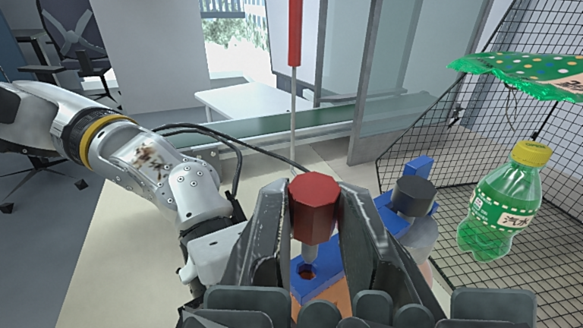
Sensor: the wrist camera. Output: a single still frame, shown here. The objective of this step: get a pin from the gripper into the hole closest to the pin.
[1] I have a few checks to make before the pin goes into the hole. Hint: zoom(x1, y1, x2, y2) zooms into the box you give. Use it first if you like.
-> zoom(250, 190, 360, 300)
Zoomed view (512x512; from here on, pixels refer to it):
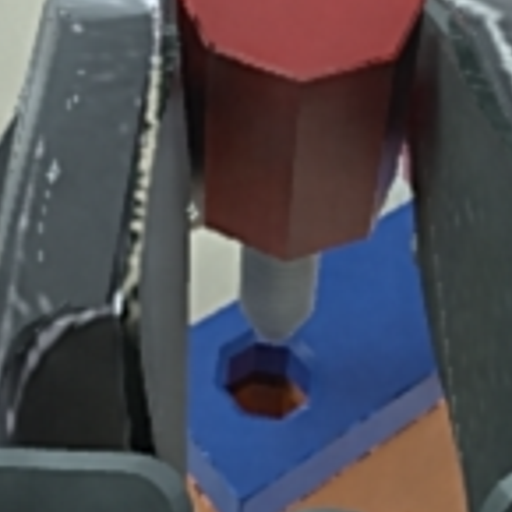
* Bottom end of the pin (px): (274, 323)
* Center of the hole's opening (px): (268, 373)
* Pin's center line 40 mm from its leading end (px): (299, 7)
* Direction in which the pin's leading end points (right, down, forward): [-0.01, 0.80, 0.60]
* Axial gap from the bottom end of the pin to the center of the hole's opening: 7.7 mm
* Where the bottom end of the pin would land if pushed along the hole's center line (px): (270, 374)
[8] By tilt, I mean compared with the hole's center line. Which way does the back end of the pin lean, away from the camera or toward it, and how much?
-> Toward the camera, 4 degrees.
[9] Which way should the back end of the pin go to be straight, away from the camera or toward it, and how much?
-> Away from the camera, 4 degrees.
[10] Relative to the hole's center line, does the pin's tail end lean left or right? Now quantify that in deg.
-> 0 deg
